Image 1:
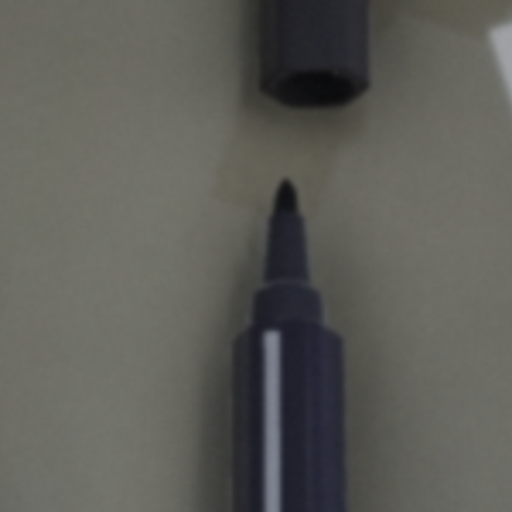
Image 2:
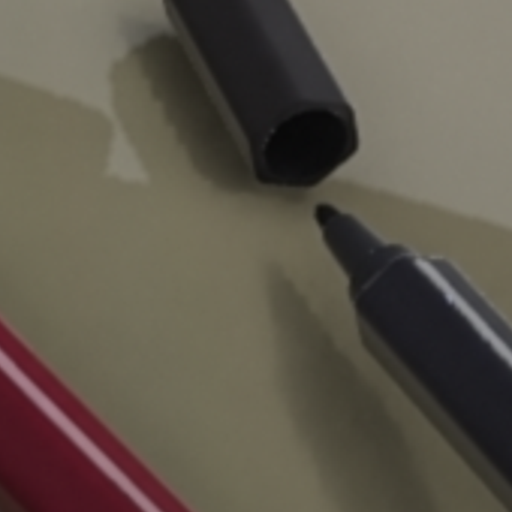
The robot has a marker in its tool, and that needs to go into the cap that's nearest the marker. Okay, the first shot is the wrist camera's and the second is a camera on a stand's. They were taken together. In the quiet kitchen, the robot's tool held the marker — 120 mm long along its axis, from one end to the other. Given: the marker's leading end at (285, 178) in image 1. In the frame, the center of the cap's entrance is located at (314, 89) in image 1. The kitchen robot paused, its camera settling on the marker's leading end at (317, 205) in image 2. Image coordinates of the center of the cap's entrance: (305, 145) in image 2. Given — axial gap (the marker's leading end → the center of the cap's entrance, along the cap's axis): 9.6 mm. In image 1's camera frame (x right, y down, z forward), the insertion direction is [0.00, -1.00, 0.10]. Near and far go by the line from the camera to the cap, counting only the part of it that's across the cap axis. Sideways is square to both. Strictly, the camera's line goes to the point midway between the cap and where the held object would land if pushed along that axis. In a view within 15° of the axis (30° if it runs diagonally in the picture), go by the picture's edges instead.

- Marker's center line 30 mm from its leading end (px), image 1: (288, 459)
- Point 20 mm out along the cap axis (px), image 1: (314, 279)
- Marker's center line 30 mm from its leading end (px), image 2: (473, 377)
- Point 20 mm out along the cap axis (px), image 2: (385, 284)
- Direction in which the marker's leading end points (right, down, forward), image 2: [-0.45, -0.48, 0.75]
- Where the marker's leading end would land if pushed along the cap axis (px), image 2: (280, 139)
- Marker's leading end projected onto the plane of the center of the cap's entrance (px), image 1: (286, 88)
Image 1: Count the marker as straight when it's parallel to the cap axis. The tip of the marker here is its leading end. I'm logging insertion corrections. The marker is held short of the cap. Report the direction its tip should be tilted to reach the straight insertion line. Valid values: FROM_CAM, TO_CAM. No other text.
TO_CAM
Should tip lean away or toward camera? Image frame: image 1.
toward
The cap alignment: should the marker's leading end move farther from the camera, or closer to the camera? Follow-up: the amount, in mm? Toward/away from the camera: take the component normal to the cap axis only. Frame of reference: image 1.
Farther, 0.2 mm
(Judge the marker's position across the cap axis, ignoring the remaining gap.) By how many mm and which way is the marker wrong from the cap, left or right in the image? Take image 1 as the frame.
2.9 mm left
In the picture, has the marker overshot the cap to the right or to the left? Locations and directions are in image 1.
It has overshot to the left.
